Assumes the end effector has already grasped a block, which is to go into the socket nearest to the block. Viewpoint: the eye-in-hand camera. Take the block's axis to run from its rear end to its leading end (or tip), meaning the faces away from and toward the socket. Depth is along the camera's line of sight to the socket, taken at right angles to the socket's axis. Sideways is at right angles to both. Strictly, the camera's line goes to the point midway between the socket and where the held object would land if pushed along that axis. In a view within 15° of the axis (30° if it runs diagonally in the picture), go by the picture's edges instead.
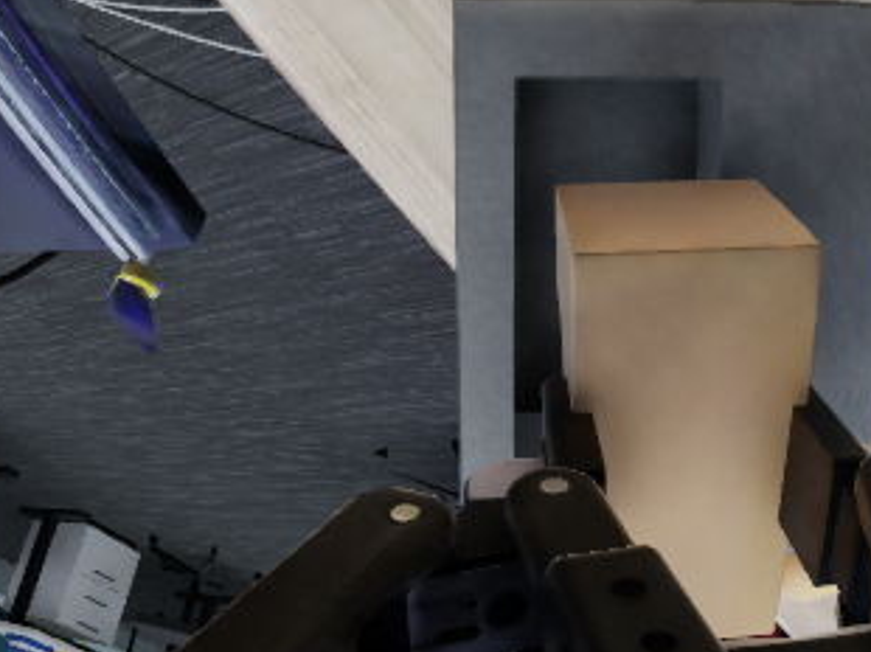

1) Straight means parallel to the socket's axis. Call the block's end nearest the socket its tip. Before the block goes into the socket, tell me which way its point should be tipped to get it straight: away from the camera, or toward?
Away
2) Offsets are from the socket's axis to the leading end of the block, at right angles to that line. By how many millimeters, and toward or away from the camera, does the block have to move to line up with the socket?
18.1 mm toward the camera.
